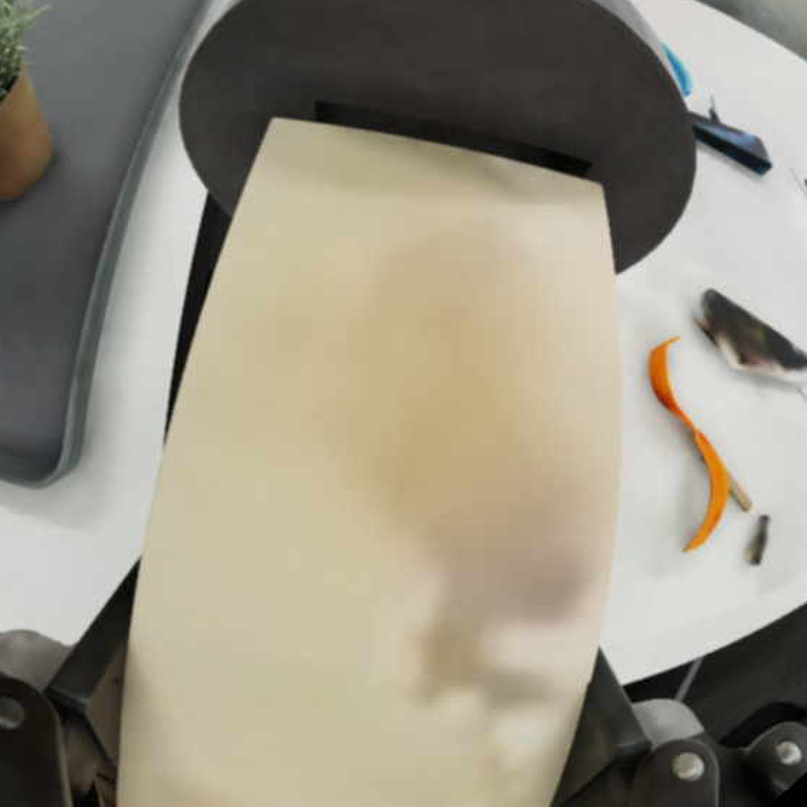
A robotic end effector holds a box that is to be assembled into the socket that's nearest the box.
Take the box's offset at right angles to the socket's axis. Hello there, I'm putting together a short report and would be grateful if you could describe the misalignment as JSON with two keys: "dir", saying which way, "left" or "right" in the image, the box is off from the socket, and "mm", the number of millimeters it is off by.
{"dir": "left", "mm": 1}

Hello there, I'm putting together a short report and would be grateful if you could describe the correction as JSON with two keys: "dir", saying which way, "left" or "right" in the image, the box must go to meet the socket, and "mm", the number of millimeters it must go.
{"dir": "right", "mm": 1}

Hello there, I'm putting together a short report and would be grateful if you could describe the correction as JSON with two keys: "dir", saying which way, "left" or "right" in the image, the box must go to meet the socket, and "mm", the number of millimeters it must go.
{"dir": "right", "mm": 1}

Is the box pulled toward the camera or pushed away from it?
pulled

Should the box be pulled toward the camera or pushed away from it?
pushed

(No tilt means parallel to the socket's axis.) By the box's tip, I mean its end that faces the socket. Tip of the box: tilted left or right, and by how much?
Left by 2.0°

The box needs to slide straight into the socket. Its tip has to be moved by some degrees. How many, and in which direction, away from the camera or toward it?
2.5 degrees, toward the camera.

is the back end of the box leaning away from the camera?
no

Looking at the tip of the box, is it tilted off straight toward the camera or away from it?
Away
